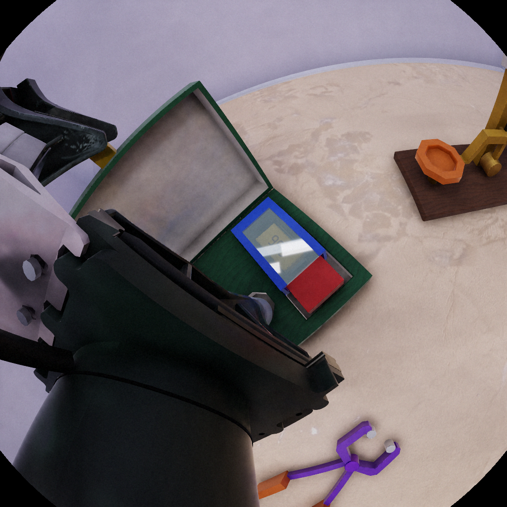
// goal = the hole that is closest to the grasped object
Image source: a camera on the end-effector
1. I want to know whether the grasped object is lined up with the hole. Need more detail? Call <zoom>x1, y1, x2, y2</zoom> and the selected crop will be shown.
<zoom>200, 260, 300, 360</zoom>
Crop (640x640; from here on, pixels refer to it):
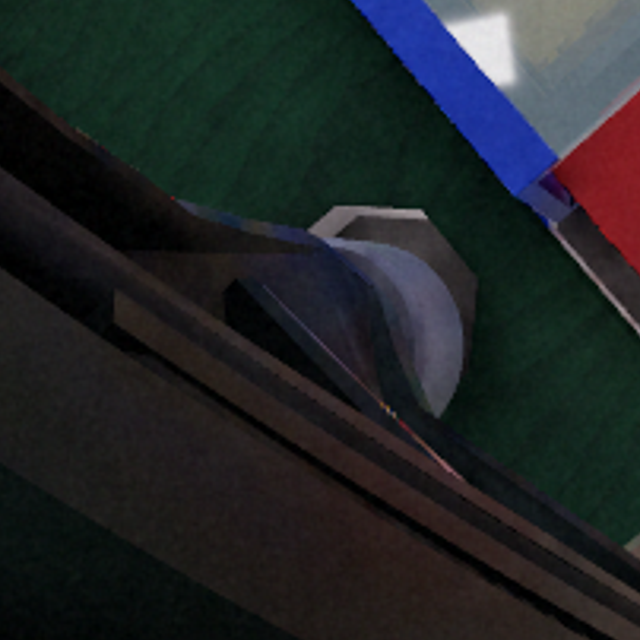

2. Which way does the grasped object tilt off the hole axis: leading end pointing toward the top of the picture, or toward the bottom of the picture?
up

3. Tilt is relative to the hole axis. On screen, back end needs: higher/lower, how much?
Higher, 7°

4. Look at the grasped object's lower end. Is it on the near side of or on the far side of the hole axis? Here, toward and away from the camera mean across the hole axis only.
near side

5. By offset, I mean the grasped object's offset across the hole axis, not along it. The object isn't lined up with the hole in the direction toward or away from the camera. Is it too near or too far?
Too near

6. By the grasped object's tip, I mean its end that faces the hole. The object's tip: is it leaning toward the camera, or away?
toward

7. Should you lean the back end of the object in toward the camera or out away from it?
toward

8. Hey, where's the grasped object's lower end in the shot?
(370, 346)

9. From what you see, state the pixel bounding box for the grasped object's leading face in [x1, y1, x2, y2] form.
[281, 243, 466, 449]

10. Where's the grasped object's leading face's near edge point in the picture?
(464, 370)

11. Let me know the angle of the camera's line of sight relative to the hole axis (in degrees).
22°

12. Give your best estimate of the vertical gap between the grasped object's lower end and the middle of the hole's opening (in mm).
4.3 mm

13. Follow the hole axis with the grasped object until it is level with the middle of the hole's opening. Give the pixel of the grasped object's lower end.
(382, 349)

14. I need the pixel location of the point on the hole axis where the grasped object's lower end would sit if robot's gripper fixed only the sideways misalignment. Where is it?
(350, 313)

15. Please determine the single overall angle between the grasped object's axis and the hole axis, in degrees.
8°
